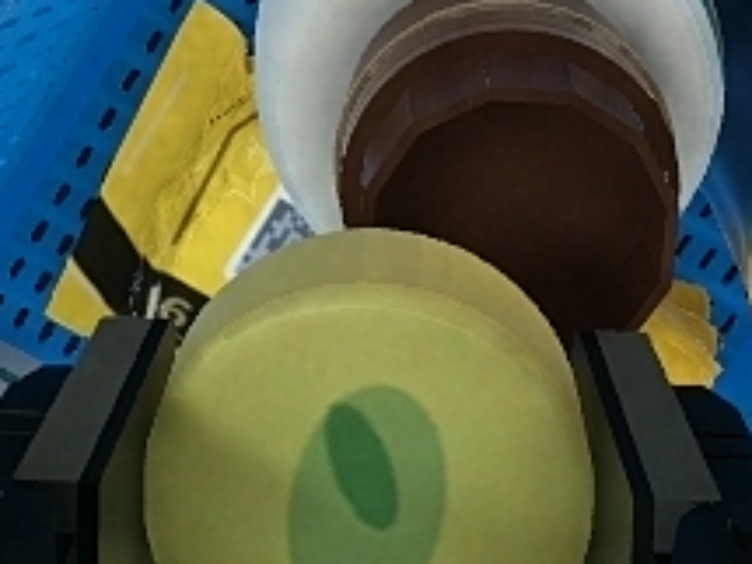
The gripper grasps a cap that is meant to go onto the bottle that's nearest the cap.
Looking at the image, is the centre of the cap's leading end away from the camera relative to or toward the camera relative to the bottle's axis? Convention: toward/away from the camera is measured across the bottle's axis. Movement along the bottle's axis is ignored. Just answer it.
away
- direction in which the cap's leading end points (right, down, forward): [0.03, -0.16, 0.99]
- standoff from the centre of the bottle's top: 16.0 mm
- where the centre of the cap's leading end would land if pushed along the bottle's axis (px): (373, 336)

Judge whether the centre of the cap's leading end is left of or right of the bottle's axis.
left

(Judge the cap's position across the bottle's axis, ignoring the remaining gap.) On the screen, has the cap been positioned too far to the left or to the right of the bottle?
It has been positioned too far to the left.
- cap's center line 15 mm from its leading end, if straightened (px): (370, 514)

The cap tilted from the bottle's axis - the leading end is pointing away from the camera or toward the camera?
away

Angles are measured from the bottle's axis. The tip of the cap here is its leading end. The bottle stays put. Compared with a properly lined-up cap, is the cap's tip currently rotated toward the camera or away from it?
The tip is rotated 4° away from the camera.
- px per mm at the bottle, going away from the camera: 8.9
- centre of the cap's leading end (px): (372, 419)
